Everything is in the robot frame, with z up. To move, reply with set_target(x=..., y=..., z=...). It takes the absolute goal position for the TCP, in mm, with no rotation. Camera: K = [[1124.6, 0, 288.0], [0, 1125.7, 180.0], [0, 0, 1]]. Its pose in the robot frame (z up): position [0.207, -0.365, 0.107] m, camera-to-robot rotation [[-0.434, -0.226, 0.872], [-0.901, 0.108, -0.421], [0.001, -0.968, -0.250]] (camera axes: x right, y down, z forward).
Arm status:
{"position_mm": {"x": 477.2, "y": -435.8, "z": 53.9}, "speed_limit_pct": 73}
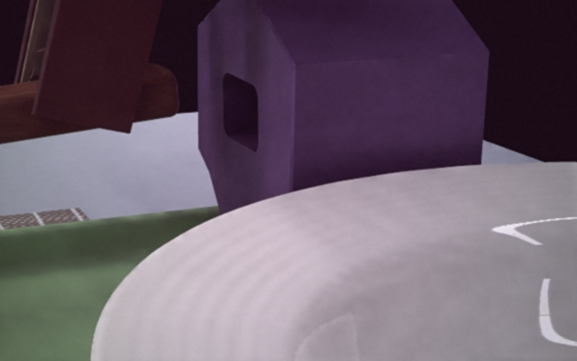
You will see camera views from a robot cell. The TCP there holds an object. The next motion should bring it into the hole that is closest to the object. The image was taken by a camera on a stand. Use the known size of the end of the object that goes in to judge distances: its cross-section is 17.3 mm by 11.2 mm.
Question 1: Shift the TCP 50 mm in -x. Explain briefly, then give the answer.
Now at {"x": 477.2, "y": -435.8, "z": 53.9}
Move by {"x": -50.0, "y": 0.0, "z": 0.0}
x: 477.2 - 50.0 = 427.2
y: -435.8 + 0.0 = -435.8
z: 53.9 + 0.0 = 53.9
Answer: set_target(x=427.2, y=-435.8, z=53.9)
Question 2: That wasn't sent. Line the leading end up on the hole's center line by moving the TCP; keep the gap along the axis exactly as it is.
set_target(x=468.8, y=-435.8, z=47.9)
